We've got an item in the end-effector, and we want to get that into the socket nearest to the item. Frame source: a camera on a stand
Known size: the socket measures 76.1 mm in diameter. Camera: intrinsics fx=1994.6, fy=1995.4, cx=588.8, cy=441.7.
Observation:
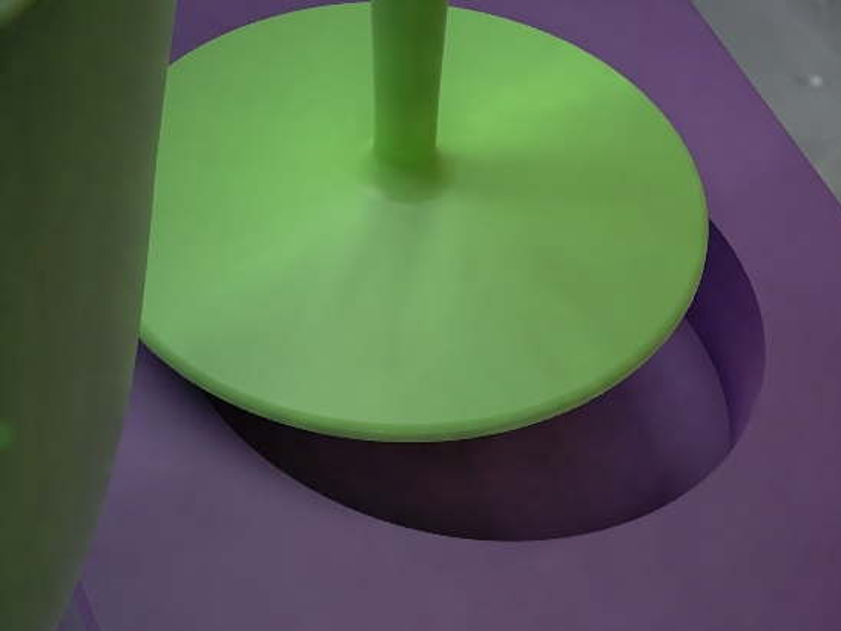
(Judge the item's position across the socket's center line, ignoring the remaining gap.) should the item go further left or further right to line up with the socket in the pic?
further right

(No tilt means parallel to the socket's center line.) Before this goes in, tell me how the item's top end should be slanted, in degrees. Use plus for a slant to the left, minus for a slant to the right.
-6°

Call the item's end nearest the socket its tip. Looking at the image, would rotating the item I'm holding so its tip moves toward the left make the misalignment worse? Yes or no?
No

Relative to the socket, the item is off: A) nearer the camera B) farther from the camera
B
